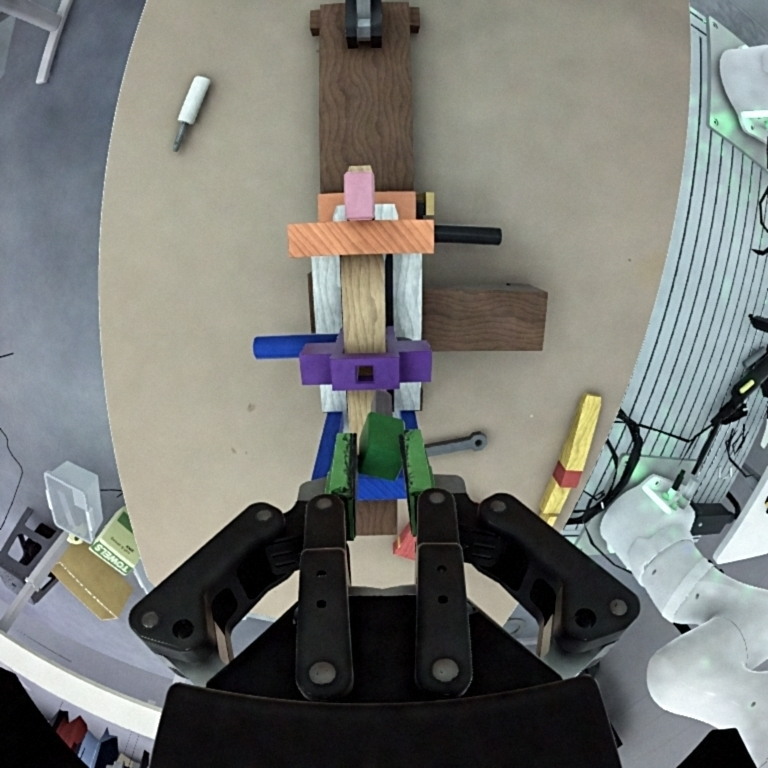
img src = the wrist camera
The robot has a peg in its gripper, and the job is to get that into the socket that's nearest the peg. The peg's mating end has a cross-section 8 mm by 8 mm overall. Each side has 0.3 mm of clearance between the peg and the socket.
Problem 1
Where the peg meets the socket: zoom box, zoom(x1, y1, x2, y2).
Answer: zoom(320, 320, 420, 420)
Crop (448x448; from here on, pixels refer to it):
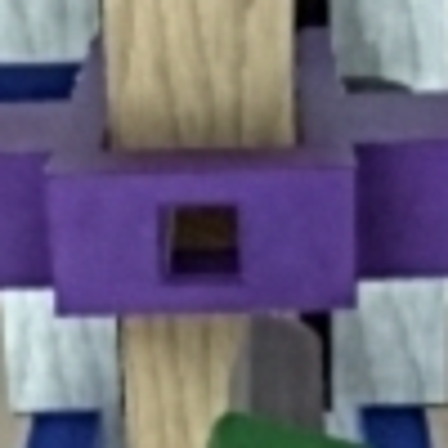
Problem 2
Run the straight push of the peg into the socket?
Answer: Not yet. Swing the peg's rear end 7° to the near side, pivoting on its leading end. Turn it 19° counterclockwise, as seen from its rear end. Move the peg 8 mm left and 4 mm to the near side. Then push it straight in.
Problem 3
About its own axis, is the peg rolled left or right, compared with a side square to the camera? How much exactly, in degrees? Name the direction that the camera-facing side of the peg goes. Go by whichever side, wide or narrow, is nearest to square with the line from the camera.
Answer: 18° right
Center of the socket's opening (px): (202, 243)
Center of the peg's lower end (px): (273, 333)
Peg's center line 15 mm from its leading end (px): (274, 410)
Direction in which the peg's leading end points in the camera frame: [-0.02, -0.50, 0.87]
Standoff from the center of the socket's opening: 16 mm
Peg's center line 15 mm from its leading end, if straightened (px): (275, 394)
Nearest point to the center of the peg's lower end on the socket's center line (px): (198, 297)
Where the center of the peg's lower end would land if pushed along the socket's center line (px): (271, 278)
